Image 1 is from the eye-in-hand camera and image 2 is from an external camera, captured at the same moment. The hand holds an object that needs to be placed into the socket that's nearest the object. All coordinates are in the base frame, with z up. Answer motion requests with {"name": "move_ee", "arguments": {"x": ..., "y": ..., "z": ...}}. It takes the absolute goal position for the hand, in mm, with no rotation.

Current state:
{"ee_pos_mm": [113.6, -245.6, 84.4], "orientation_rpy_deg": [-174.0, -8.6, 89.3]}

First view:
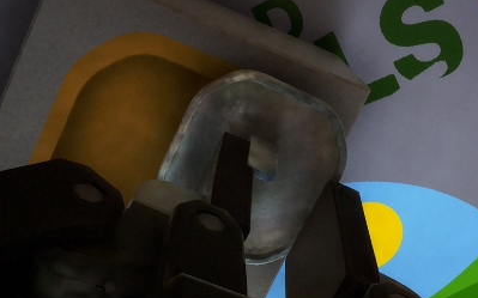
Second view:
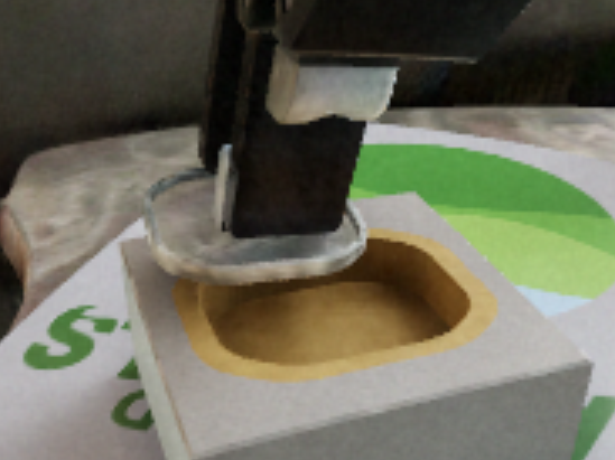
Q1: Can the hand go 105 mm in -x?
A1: {"name": "move_ee", "arguments": {"x": 8.6, "y": -245.6, "z": 84.4}}
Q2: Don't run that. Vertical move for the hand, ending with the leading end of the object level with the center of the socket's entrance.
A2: {"name": "move_ee", "arguments": {"x": 113.6, "y": -245.6, "z": 78.0}}
